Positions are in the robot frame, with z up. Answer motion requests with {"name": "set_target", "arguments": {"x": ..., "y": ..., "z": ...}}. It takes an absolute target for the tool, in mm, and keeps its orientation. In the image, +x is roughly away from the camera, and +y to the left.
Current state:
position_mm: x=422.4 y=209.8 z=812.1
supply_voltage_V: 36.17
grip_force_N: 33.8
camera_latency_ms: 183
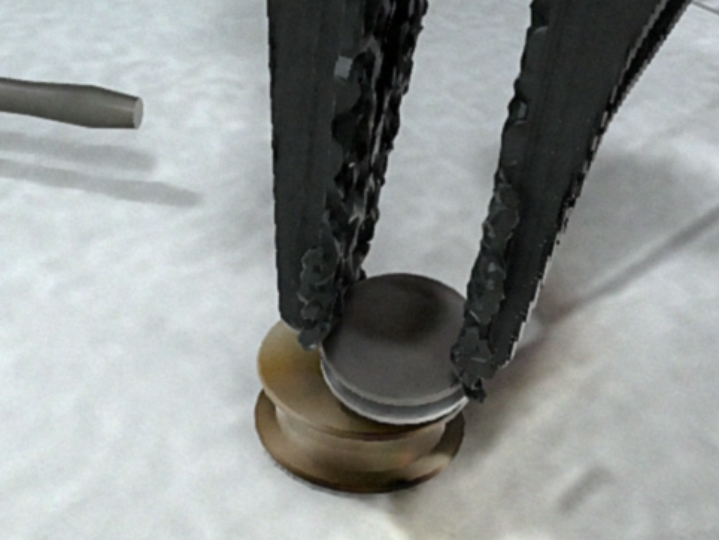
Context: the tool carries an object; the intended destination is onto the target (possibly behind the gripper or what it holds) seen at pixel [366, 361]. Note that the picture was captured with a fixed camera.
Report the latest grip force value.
33.8 N

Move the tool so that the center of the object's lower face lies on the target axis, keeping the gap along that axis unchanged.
{"name": "set_target", "arguments": {"x": 425.8, "y": 213.2, "z": 812.1}}
